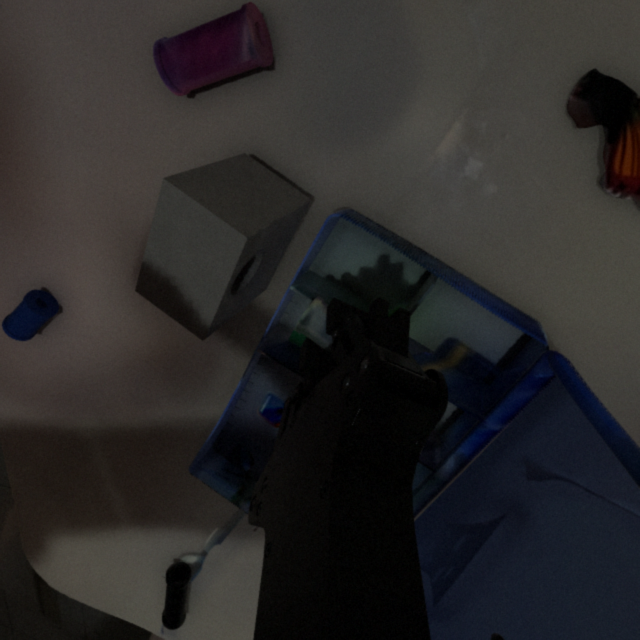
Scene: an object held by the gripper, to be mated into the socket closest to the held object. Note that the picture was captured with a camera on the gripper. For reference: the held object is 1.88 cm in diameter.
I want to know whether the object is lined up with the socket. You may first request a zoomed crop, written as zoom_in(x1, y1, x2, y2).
zoom_in(180, 230, 350, 400)
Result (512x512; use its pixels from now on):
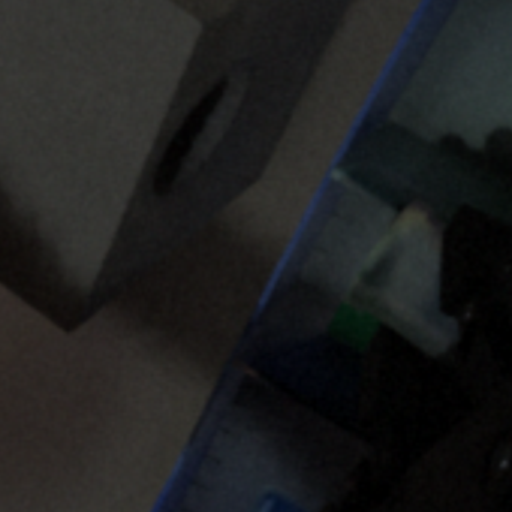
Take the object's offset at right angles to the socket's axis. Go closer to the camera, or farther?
Farther.
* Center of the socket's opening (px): (201, 133)
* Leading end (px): (380, 249)
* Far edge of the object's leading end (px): (385, 253)
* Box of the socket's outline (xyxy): [152, 69, 248, 195]
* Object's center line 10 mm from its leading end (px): (435, 287)
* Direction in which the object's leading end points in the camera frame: [-0.82, -0.57, 0.06]
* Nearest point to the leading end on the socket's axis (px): (376, 259)
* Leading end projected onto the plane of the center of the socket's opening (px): (202, 121)
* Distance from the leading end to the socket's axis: 3.8 mm
